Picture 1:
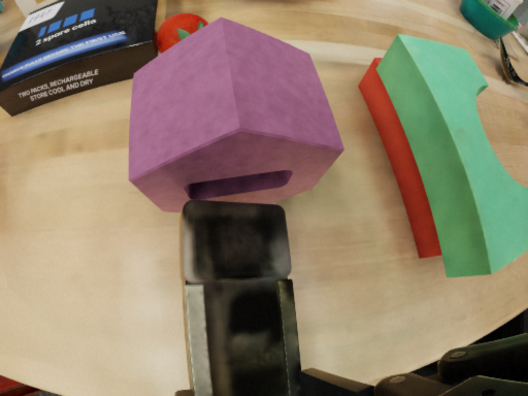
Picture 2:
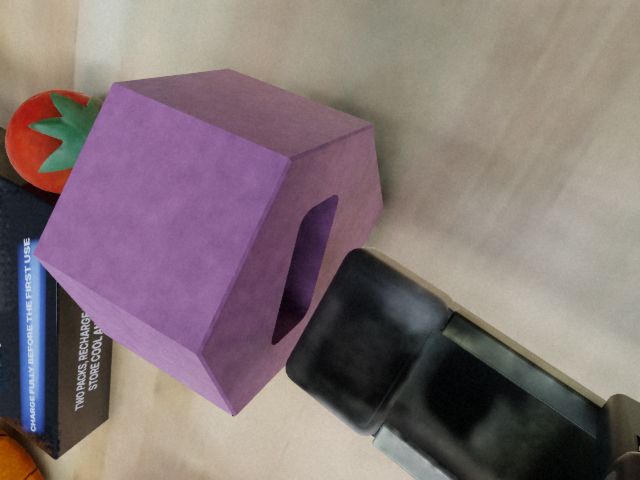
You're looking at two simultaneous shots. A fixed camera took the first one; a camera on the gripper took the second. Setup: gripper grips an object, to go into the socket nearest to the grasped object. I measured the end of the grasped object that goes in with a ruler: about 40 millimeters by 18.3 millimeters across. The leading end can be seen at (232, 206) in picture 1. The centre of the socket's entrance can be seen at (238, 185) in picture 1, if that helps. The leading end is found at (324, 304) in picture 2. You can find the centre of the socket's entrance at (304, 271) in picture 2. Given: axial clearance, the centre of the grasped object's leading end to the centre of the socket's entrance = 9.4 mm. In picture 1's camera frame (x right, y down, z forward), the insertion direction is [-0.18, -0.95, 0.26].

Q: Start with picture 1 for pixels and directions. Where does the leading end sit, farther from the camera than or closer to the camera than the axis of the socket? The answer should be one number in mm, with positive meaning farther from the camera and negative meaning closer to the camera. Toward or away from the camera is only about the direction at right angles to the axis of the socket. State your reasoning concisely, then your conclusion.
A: Picture 1: leading end at (232, 206), socket at (238, 185)
Picture 2: leading end at (324, 304), socket at (304, 271)
Let g be the gap along the axis, d the offset away from picture 1's camera, and s the offset to the right in picture 1
s ≈ -3.9 mm
In picture 1 it looks 7.6 mm out along the axis: 0.95 g + 0.32 d + 0.01 s = 7.6
In picture 2 it looks 5.5 mm across the axis (down is positive): -0.6 d - 0.8 s = 5.5
Solving: g = 9.4 mm, d = -4.0 mm
Answer: -4.0

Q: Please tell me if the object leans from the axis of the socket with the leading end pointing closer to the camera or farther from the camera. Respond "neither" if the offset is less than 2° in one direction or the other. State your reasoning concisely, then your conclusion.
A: If it were straight, the object would be seen about 76° from end-on
It's seen about 70° from end-on
Its rear end leans 76 - 70 = 6° closer to the camera, so its leading end points farther from the camera
Answer: Farther

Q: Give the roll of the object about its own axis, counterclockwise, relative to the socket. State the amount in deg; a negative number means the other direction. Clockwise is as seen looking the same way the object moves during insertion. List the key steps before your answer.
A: Across its leading end, its midline runs from (184, 203) to (275, 209)
Matched to the socket, that would run from (184, 209) to (280, 204)
So it's rolled about 19° clockwise
Answer: -19
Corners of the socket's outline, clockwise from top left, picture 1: (181, 185), (295, 168), (285, 186), (191, 201)
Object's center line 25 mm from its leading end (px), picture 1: (236, 271)
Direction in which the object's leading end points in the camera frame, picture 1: [-0.09, -0.93, 0.36]
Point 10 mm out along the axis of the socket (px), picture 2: (336, 287)
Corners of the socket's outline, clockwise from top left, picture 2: (301, 214), (341, 190), (307, 315), (269, 351)
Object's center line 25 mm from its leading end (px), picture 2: (402, 361)
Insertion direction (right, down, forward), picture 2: [-0.85, -0.41, 0.32]
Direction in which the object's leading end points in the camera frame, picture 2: [-0.78, -0.52, 0.35]
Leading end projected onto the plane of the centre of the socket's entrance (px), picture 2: (294, 289)
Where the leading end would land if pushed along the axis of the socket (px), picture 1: (229, 184)
